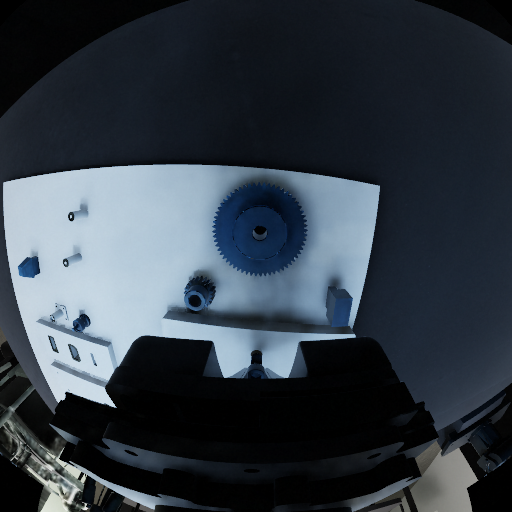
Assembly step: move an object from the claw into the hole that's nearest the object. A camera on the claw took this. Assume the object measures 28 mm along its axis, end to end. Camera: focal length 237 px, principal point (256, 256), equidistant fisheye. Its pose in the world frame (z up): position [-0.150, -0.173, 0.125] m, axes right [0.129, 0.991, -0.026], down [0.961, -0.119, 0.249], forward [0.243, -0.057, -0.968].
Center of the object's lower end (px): (256, 357)
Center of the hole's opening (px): (256, 354)
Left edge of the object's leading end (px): (251, 357)
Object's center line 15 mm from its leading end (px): (256, 367)
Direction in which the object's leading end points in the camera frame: [0.02, -0.08, 1.00]
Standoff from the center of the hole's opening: 3 mm
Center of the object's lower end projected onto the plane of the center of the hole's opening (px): (256, 354)
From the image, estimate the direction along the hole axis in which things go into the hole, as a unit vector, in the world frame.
[0.00, 0.00, -1.00]
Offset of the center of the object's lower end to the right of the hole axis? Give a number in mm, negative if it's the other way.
0
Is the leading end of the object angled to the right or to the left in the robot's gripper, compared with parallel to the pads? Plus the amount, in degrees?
Right, 1 deg
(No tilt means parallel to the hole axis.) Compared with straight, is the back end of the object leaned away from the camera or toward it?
Toward the camera
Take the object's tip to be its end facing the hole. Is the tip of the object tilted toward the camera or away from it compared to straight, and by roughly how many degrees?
Away from the camera, 10°
